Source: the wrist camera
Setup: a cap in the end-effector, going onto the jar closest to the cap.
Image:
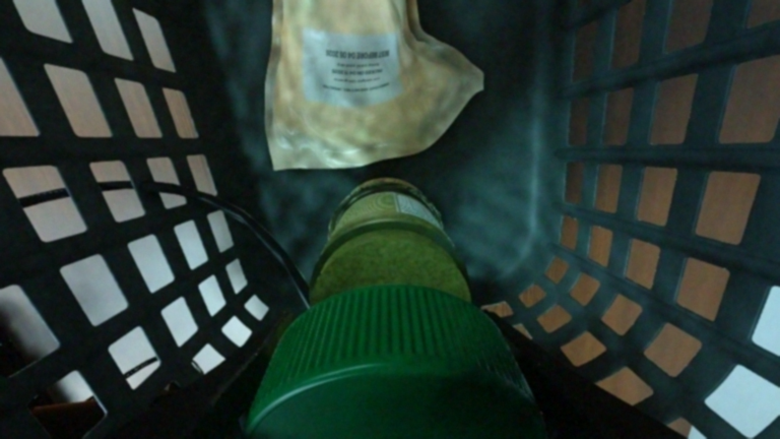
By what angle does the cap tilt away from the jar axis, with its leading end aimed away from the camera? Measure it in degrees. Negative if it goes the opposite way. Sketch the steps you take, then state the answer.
If it were straight, the cap would be seen about 50° from end-on
It's seen about 56° from end-on
Its tail end leans 56 - 50 = 6° away from the camera, so its leading end points towards the camera
So: -6
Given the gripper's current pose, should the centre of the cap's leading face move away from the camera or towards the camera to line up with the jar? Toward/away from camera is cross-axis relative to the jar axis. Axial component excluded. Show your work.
Leading end at (392, 376), jar at (391, 315)
Gap along the axis ≈ 20.7 mm
Pushed straight on, it lands at (390, 325)
Its miss has a component of 10.3 px away from the camera
Scale that way ≈ 2.29 px/mm
Offset = 10.3 / 2.29 = 4.5 mm
So: towards
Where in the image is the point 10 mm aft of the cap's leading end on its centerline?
(393, 416)
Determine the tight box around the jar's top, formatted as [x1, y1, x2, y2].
[309, 240, 472, 378]
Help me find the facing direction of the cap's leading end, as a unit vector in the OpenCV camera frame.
[-0.02, -0.39, 0.92]
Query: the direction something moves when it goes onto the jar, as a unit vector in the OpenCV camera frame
[-0.01, -0.29, 0.96]
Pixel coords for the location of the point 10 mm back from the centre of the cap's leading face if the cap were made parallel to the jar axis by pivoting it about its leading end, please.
(393, 413)
